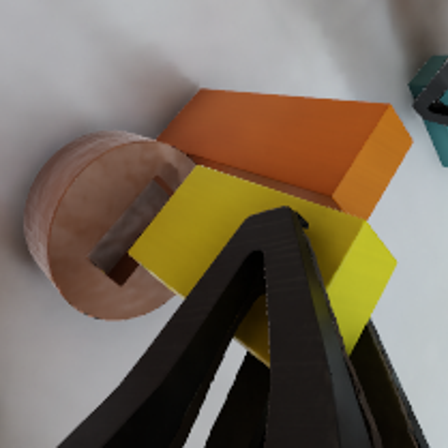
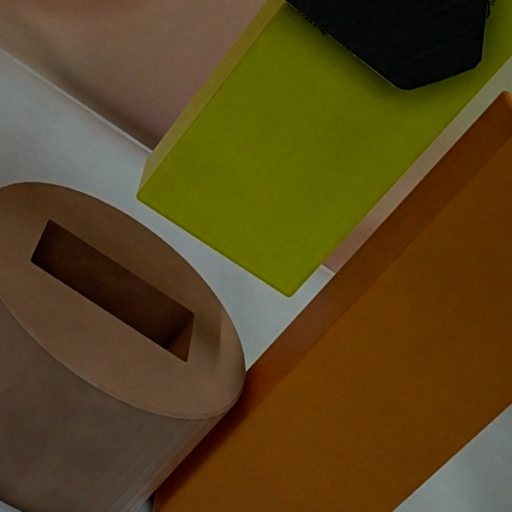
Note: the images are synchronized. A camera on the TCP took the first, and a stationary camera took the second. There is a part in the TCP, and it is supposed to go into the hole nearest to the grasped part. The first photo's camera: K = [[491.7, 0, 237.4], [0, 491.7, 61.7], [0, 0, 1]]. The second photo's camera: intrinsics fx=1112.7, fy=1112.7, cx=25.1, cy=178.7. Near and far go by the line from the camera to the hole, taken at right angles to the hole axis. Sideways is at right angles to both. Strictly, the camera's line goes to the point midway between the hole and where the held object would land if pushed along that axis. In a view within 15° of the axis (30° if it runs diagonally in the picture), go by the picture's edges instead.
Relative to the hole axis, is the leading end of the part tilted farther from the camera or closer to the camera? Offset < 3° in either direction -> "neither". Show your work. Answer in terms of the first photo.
Leading end at (179, 221)
50 mm back along its center line: (308, 291)
If it were straight, that would be at (306, 290)
The difference has a component of 2.1 px farther from the camera
At about 3.64 px/mm, that's 2.1 / 3.64 = 0.6 mm
Its tail end leans asin(0.6 / 50) = 1° that way, so its leading end points closer to the camera
So: neither
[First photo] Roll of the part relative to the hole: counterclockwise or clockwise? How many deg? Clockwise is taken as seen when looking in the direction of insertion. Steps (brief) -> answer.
Across its leading end, its midline runs from (144, 267) to (211, 179)
Matched to the hole, that would run from (143, 267) to (212, 180)
So it's rolled about 1° counterclockwise
So: counterclockwise, 1°
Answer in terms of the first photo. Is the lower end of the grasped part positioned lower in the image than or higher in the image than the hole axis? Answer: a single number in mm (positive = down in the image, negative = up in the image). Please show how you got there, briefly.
Leading end at (179, 221), hole at (139, 229)
Gap along the axis ≈ 18.0 mm
Pushed straight in, it lands at (150, 206)
Its miss has a component of 25.9 px up in the image
Scale that way ≈ 3.54 px/mm
Offset = 25.9 / 3.54 = 7.3 mm
So: -7.3
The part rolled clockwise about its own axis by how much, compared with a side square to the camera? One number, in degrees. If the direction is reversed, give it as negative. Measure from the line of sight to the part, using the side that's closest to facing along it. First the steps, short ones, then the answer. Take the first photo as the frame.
Across its leading end, its midline runs from (144, 267) to (211, 179)
Square to the camera, that would run from (152, 273) to (204, 173)
So it's rolled about 13° clockwise
So: 13
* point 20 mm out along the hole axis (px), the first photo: (171, 250)
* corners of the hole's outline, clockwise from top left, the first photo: (157, 173), (187, 205), (121, 287), (85, 257)
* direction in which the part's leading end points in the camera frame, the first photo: [-0.59, -0.01, 0.81]
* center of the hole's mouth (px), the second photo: (115, 288)
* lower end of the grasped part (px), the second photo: (215, 228)
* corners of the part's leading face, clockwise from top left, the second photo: (144, 160), (289, 255), (289, 300), (134, 199)
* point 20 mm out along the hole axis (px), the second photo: (184, 201)
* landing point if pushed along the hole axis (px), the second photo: (152, 304)
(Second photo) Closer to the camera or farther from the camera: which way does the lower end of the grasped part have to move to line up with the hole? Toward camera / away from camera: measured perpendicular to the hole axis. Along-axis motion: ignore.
closer
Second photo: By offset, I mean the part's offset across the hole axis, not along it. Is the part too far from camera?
Yes
